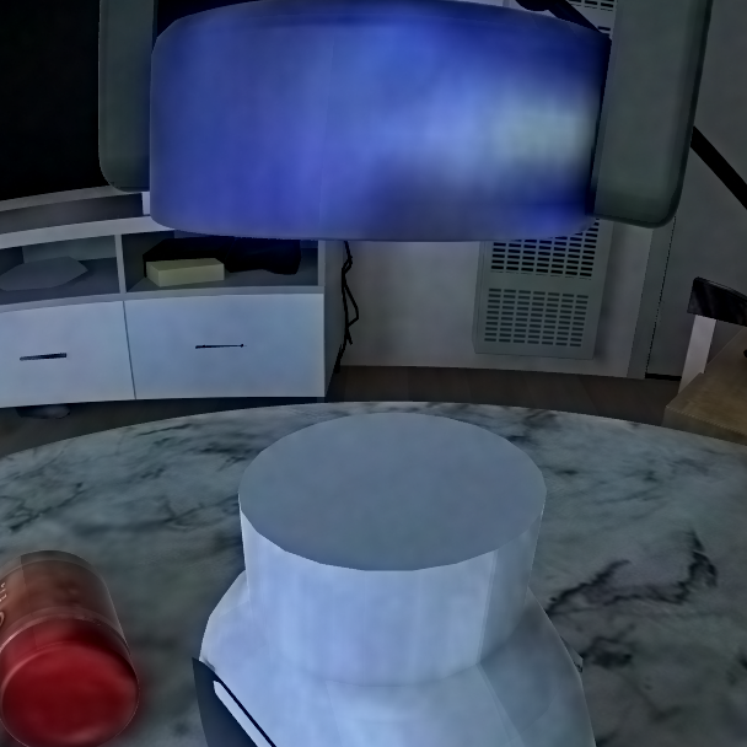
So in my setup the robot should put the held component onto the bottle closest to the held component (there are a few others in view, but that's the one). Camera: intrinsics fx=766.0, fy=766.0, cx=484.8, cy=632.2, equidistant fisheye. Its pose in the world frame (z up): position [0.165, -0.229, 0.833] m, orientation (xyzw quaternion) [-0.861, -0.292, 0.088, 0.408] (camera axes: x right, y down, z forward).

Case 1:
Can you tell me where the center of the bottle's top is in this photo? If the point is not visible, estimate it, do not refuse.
(391, 476)

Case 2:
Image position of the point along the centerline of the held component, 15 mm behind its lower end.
(385, 36)

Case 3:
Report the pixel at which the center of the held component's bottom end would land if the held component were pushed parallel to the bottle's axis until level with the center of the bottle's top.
(368, 517)

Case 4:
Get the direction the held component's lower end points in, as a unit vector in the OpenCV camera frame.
[-0.09, 0.76, 0.64]

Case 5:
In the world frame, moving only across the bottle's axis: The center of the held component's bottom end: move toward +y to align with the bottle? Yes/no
Yes

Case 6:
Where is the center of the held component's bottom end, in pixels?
(375, 201)

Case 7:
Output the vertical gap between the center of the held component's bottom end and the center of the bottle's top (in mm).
33.3 mm

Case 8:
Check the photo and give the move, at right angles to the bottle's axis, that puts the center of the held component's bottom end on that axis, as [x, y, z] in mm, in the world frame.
[-4.1, 8.4, 0.0]

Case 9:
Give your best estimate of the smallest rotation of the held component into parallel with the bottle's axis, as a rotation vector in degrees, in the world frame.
[1, 0, 0]

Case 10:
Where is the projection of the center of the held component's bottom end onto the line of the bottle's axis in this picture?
(402, 188)

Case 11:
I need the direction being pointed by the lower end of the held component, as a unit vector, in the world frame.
[0.00, -0.01, -1.00]

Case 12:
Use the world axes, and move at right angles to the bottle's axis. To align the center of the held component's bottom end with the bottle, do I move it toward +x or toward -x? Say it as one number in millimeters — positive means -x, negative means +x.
4.1

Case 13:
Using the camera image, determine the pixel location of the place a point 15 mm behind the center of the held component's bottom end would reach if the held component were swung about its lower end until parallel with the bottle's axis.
(384, 36)

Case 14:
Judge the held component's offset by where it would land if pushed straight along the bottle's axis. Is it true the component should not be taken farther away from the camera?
No
